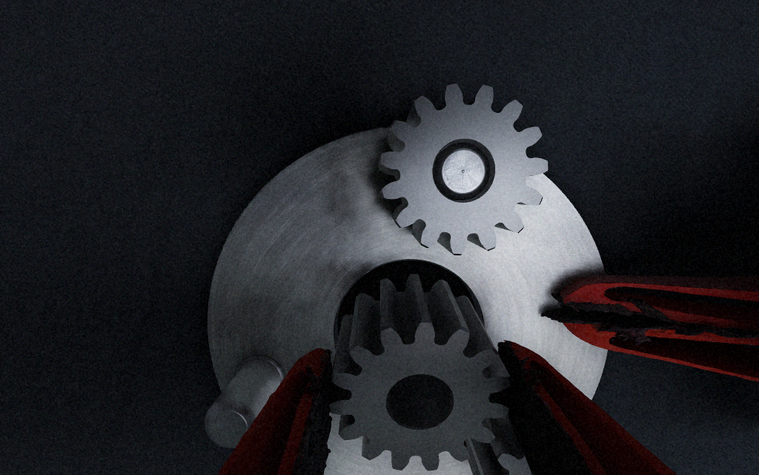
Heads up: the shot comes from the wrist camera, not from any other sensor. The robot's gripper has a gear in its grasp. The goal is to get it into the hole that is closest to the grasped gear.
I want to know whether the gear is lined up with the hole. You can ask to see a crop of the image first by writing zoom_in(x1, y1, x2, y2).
zoom_in(300, 175, 600, 475)
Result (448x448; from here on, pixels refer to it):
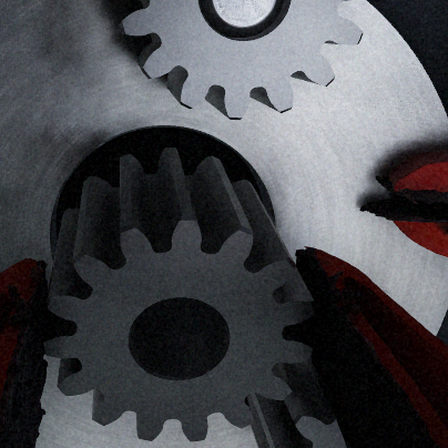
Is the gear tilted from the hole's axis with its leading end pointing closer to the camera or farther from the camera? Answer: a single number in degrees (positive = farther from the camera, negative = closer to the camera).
-9.7
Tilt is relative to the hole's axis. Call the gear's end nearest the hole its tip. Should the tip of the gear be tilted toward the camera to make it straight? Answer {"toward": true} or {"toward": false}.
{"toward": false}
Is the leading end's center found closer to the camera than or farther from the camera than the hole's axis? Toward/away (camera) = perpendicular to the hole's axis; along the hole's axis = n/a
closer
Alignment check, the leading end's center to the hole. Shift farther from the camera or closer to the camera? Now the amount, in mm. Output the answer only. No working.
farther, 4 mm
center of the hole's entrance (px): (162, 236)
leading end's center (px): (164, 244)
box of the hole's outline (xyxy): [51, 127, 274, 340]
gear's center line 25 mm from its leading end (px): (178, 337)
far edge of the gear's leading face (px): (183, 329)
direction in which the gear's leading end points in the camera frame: [0.00, -0.29, 0.96]
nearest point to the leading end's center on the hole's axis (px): (168, 263)
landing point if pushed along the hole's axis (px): (159, 219)
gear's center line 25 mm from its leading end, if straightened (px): (178, 312)
